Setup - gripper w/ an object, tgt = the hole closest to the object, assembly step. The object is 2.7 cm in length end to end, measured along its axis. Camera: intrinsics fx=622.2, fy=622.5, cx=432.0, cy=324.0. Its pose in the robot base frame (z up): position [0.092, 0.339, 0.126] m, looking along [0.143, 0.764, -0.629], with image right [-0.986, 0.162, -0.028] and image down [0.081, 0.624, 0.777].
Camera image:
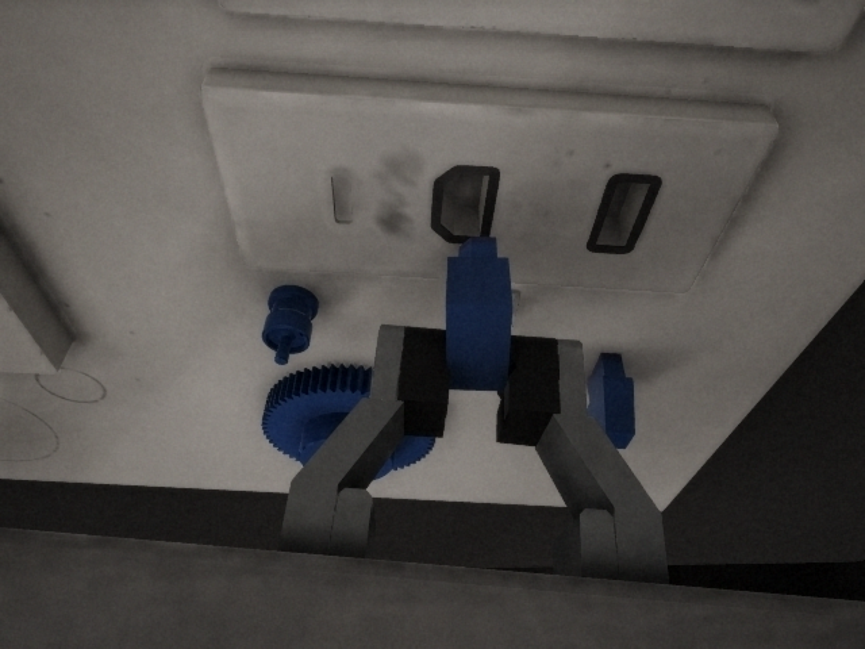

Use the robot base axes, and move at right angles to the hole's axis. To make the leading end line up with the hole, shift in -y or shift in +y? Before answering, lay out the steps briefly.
Move right ≈ -2.8 mm, along [-0.99, 0.11, 0.00]
Move away from the camera ≈ -6.2 mm, along [0.11, 0.99, 0.00]
y: -2.8 × 0.11 + -6.2 × 0.99 = -6.4 mm
Answer: -y

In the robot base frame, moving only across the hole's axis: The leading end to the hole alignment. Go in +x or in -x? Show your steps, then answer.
Move right ≈ -2.8 mm, along [-0.99, 0.11, 0.00]
Move away from the camera ≈ -6.2 mm, along [0.11, 0.99, 0.00]
x: -2.8 × -0.99 + -6.2 × 0.11 = 2.1 mm
Answer: +x

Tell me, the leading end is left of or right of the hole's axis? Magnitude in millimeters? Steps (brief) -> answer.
Leading end at (476, 271), hole at (463, 207)
Gap along the axis ≈ 14.5 mm
Pushed straight in, it lands at (475, 227)
Its miss has a component of 12.0 px right
Scale that way ≈ 4.3 px/mm
Offset = 12.0 / 4.3 = 2.8 mm
Answer: Right, 2.8 mm

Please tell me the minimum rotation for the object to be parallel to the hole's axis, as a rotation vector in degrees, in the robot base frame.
[-13, 1, 0]

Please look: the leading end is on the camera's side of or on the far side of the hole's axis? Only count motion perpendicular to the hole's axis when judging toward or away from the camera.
Far side

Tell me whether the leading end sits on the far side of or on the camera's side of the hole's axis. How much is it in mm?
Far side, 6.2 mm

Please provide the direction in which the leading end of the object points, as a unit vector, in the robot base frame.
[0.01, 0.22, -0.97]

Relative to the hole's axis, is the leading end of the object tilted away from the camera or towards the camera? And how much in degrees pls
Away, 13°
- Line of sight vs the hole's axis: 40°
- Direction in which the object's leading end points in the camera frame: [0.05, -0.62, 0.79]
